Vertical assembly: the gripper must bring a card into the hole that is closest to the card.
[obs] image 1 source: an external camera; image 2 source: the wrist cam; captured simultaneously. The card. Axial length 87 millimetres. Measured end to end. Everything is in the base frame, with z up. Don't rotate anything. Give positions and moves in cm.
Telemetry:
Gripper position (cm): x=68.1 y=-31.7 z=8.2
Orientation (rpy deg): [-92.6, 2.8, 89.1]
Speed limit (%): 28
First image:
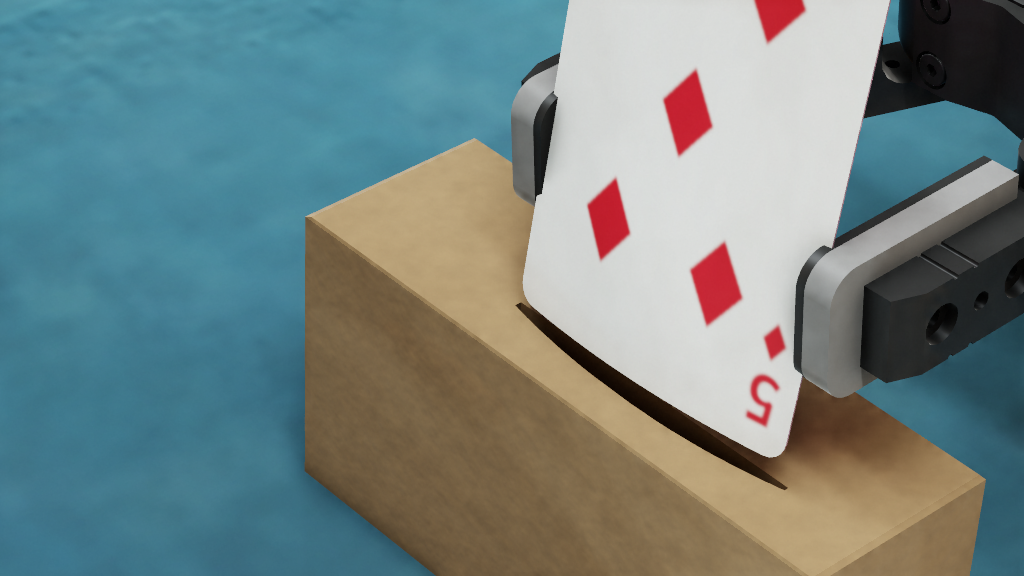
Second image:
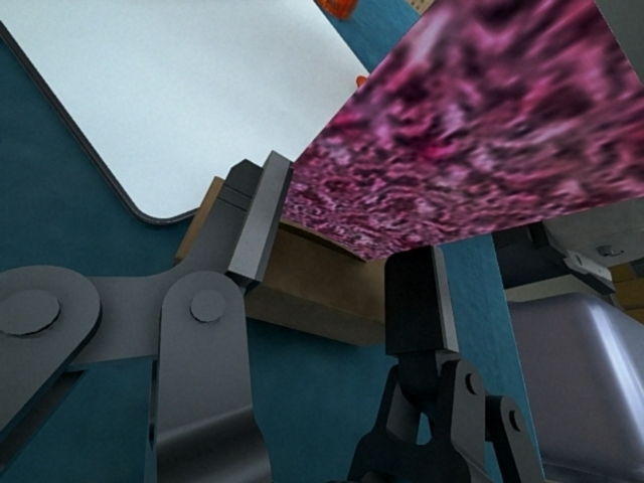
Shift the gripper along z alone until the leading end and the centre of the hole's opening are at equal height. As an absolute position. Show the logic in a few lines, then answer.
Now at x=68.1 y=-31.7 z=8.2
Move by x=0.0 y=0.0 z=-0.3
x: 68.1 + 0.0 = 68.1
y: -31.7 + 0.0 = -31.7
z: 8.2 - 0.3 = 7.9
So: x=68.1 y=-31.7 z=7.9

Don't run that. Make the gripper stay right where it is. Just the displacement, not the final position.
x=0.0 y=0.0 z=0.0
